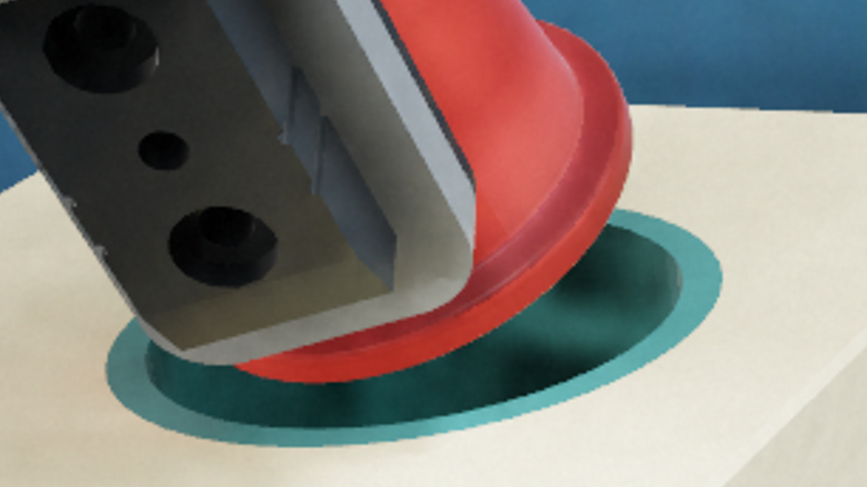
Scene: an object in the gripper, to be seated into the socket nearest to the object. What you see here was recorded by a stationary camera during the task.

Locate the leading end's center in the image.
(403, 203)
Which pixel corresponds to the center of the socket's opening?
(413, 314)
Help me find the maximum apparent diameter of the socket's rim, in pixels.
544 px
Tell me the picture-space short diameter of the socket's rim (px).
197 px
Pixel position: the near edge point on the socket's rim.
(430, 419)
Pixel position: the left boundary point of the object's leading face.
(178, 290)
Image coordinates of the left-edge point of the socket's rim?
(144, 359)
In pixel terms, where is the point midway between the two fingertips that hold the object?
(310, 44)
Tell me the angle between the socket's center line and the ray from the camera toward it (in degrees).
69 deg
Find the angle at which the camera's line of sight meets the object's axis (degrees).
53 deg
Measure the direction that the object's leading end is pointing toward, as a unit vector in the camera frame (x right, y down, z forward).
[0.36, 0.71, 0.60]
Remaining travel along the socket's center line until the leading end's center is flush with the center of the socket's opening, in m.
0.008 m
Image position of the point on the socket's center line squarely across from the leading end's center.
(394, 204)
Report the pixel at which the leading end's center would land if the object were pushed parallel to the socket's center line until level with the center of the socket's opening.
(422, 313)
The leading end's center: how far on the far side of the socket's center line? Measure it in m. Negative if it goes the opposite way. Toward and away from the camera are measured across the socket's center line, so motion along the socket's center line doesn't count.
0.000
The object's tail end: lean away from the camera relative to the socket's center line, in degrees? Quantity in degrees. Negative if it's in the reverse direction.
-19
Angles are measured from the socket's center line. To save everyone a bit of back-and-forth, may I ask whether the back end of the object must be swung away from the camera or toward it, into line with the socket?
Away
